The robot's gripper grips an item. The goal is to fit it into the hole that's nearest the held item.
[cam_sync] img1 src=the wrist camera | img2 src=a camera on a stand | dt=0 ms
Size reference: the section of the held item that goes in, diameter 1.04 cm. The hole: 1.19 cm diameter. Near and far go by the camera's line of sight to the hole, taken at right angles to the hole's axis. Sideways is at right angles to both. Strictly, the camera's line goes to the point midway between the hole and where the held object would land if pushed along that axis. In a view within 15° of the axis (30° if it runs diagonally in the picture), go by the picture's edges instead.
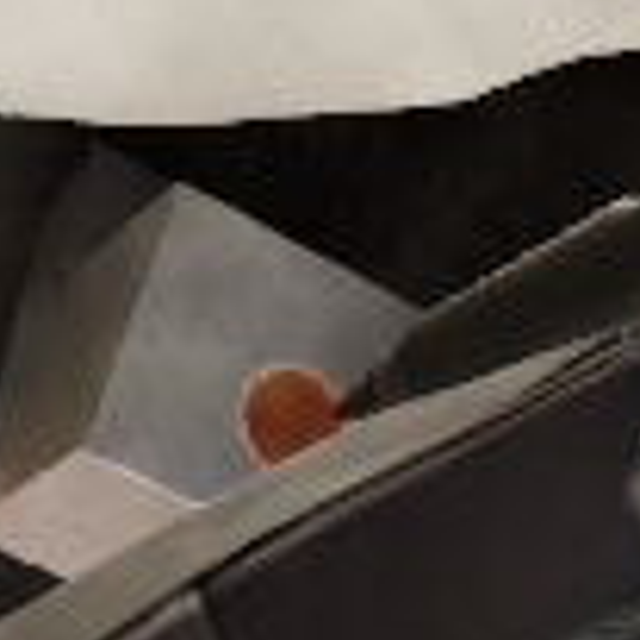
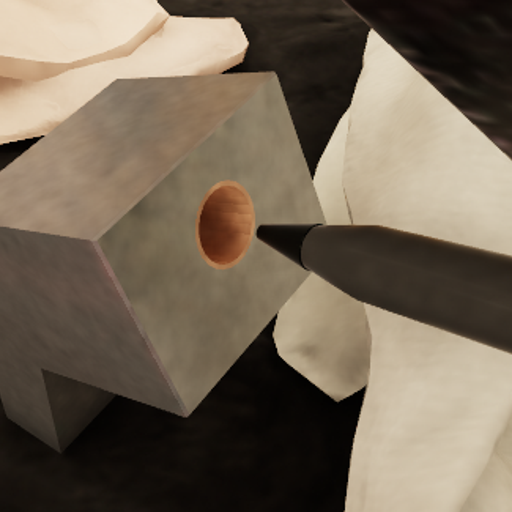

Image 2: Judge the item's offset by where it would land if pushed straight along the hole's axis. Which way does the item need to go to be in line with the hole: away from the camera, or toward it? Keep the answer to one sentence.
It needs to go away from the camera.
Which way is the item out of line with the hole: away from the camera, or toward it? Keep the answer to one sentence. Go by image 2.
It is out of line toward the camera.
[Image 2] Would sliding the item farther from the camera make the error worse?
No
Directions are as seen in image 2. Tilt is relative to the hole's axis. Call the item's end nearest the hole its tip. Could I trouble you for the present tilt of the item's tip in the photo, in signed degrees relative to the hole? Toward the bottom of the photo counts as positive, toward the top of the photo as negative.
-7°
